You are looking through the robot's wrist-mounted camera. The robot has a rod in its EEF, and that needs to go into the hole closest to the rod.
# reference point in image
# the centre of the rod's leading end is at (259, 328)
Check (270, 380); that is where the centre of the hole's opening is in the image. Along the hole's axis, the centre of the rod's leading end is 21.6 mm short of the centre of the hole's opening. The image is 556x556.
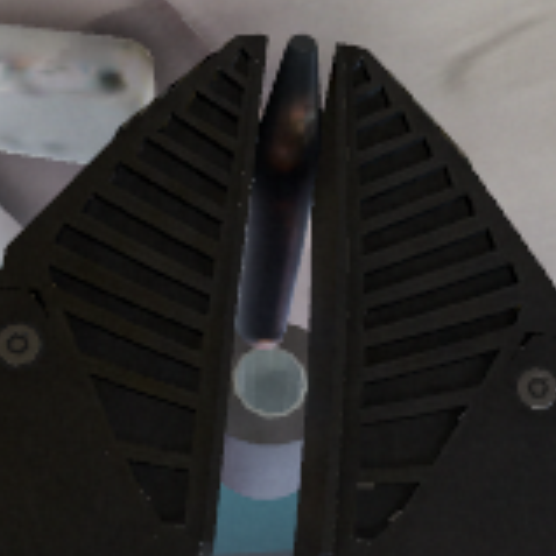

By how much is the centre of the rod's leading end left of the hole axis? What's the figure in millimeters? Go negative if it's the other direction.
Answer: 2.9

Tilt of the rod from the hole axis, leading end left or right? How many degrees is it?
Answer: left, 3°

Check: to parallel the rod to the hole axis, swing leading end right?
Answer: yes

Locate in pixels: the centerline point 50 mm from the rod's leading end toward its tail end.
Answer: (284, 172)

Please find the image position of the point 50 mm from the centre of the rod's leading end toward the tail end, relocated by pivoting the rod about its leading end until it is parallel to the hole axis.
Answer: (265, 173)

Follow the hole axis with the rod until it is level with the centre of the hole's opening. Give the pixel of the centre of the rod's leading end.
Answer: (257, 372)

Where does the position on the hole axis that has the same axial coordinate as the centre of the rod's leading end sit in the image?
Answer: (273, 337)
